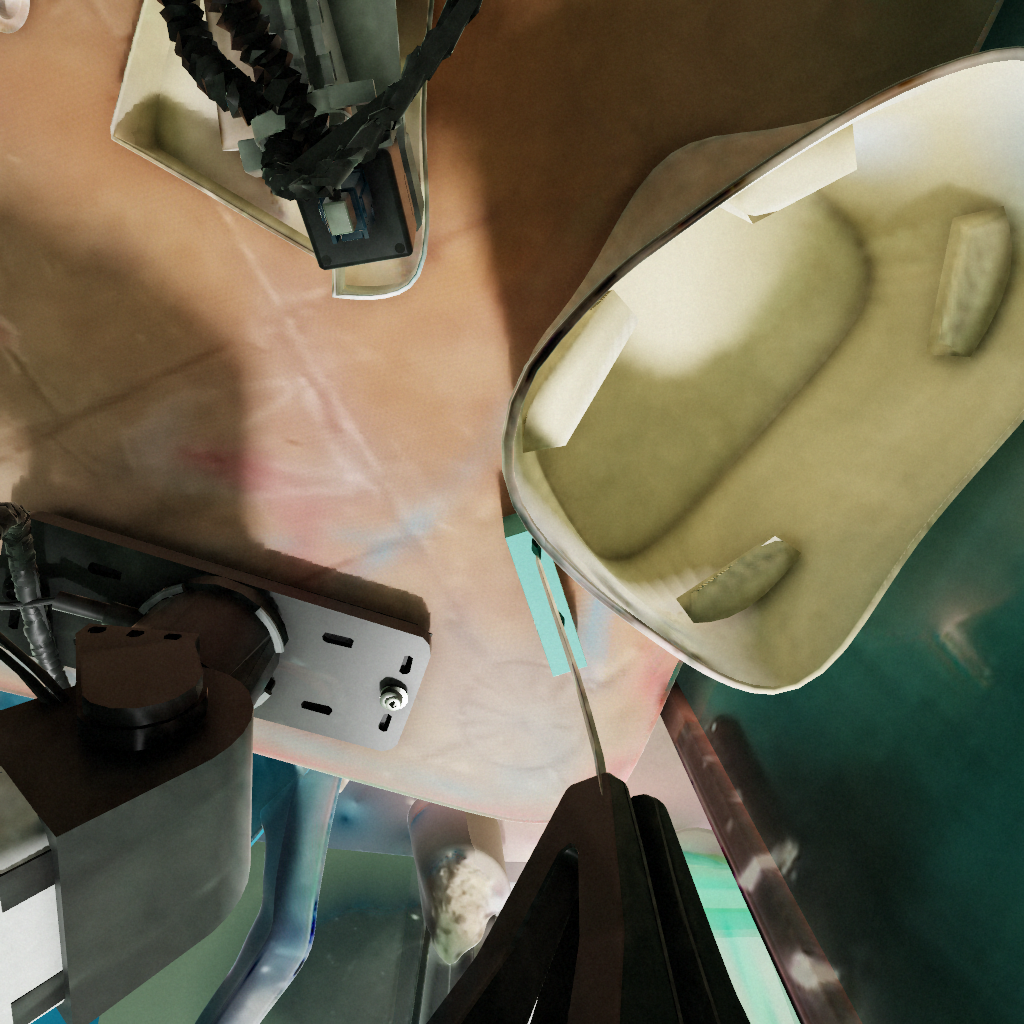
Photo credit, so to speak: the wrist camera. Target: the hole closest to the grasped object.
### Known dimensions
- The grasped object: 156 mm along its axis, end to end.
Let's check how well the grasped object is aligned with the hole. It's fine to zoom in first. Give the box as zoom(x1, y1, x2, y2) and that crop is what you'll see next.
zoom(480, 490, 590, 600)
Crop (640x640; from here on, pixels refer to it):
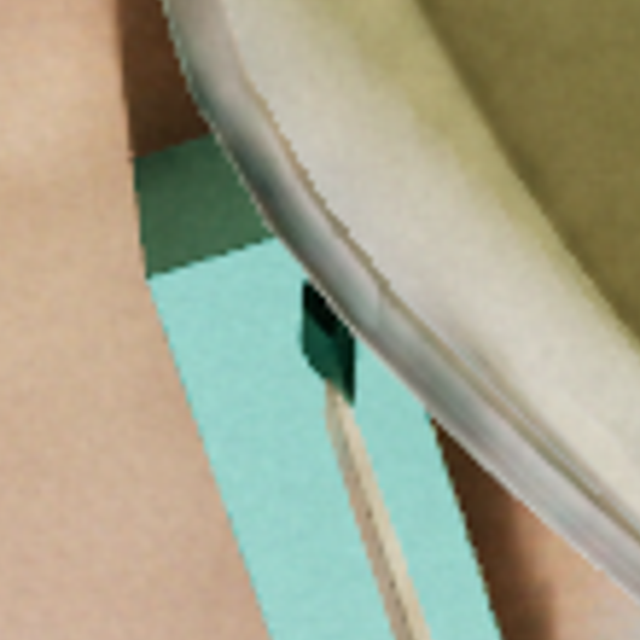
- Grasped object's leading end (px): [337, 414]
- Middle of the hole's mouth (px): [328, 343]
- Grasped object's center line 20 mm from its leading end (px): [368, 518]
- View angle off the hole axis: 21°
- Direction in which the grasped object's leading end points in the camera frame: [-0.06, -0.26, 0.96]
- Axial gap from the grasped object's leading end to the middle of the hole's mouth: 27.1 mm
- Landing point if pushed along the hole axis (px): [306, 287]
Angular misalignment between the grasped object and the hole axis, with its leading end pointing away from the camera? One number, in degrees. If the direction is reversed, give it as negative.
1
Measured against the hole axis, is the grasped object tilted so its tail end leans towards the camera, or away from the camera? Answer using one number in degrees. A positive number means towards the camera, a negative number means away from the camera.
1
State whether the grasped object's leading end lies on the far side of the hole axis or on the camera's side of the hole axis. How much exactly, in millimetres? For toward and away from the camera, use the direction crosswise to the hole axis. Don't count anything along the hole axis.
4.9 mm to the camera's side
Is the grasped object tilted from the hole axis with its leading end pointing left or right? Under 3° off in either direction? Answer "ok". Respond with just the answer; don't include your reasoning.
ok
